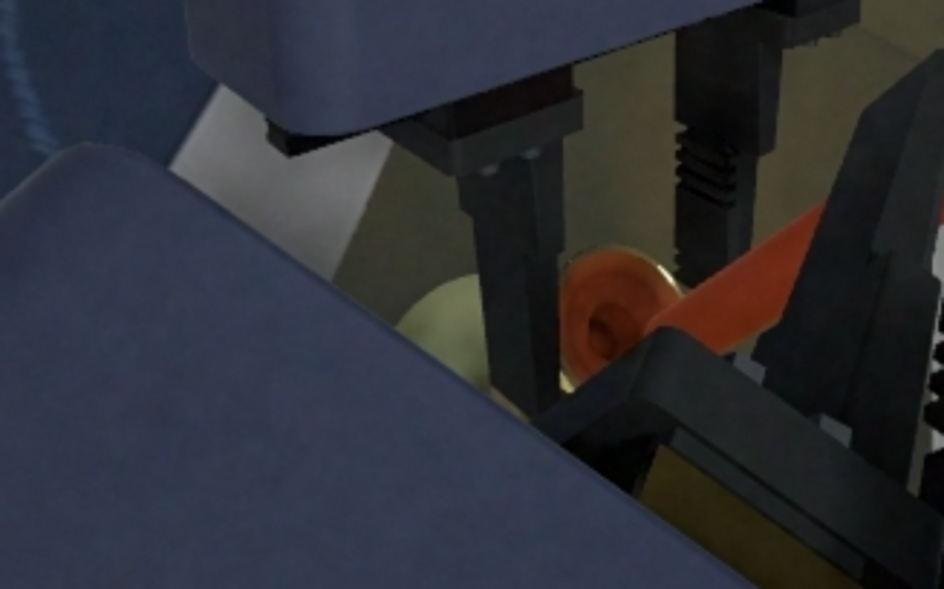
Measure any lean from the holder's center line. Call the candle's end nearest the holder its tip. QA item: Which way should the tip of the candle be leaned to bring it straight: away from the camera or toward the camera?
The tip should be leaned 2.2° toward the camera.

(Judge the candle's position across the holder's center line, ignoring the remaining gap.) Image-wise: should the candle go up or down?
Up

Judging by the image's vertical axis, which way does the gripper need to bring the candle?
Up

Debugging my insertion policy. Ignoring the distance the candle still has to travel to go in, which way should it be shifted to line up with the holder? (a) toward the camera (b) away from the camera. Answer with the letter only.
b

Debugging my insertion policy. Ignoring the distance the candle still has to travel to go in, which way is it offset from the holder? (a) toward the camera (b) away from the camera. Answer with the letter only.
a

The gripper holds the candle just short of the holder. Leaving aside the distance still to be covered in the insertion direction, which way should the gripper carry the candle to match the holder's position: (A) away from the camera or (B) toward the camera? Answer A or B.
A
